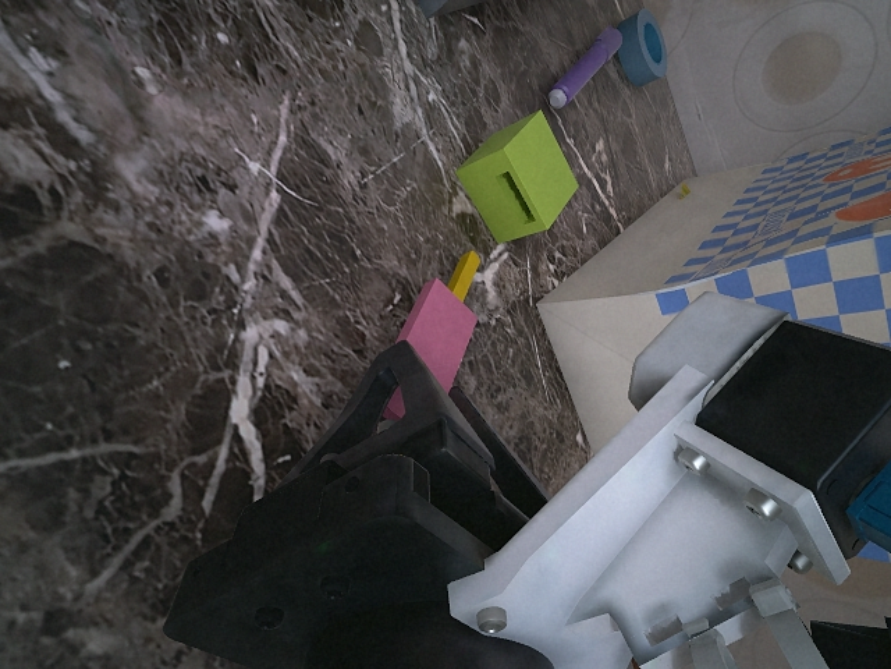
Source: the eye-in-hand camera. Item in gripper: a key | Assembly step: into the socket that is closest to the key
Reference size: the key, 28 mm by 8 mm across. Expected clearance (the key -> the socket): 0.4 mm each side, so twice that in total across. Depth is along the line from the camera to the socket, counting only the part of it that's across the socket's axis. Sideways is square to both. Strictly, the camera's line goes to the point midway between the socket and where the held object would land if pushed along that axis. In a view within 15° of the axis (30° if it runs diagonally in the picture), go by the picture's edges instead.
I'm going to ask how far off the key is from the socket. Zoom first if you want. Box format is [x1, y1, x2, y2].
[310, 110, 570, 370]
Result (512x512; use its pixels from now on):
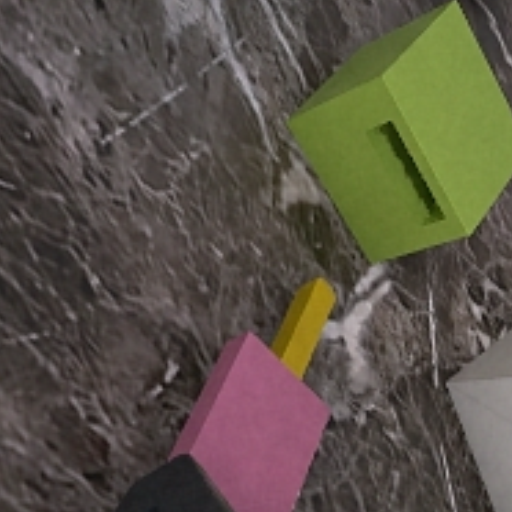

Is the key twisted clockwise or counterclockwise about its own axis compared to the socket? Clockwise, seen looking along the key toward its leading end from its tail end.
Counterclockwise

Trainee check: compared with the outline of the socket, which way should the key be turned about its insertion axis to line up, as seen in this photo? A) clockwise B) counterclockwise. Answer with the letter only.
A

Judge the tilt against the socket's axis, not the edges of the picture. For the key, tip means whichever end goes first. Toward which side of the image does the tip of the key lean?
Left

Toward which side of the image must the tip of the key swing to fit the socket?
Right

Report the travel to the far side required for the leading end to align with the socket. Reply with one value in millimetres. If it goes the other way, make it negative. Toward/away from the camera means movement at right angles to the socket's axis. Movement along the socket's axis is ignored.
-13.5

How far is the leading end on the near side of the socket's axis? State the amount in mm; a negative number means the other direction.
-13.5
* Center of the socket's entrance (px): (405, 175)
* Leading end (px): (320, 285)
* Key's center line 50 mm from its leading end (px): (252, 438)
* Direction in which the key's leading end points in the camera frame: [0.32, -0.75, 0.57]
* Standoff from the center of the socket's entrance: 34.7 mm
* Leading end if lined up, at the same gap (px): (342, 252)
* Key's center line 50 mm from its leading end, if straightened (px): (211, 418)
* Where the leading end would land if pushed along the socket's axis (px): (382, 210)
